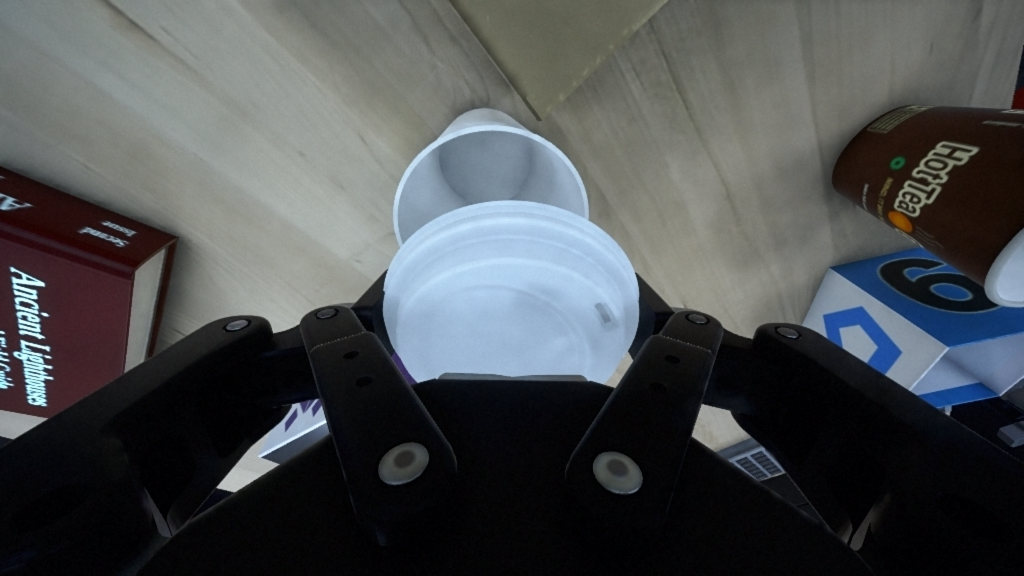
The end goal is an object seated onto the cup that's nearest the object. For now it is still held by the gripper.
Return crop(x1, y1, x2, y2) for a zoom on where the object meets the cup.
crop(320, 10, 770, 460)
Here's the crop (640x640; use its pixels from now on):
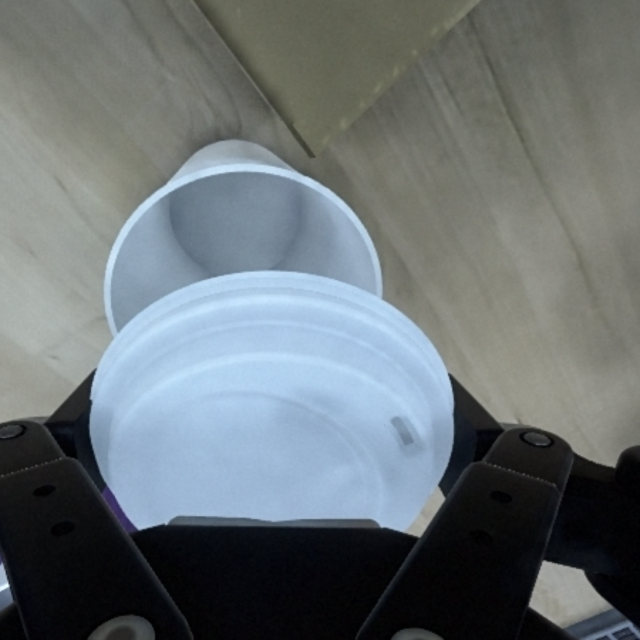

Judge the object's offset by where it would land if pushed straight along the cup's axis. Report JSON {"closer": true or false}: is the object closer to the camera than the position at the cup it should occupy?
{"closer": false}

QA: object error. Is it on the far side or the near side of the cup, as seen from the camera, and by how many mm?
Far side, 13.7 mm

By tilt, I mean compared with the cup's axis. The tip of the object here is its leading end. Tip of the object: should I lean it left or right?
Left.

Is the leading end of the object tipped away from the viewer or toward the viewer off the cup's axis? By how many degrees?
away, 1°

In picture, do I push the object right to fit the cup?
No
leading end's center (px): (271, 439)
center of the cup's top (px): (246, 312)
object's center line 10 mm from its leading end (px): (271, 470)
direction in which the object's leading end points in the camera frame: [0.01, -0.61, 0.79]
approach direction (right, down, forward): [-0.09, -0.61, 0.79]
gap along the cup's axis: 37.6 mm
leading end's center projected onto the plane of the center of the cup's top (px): (260, 352)
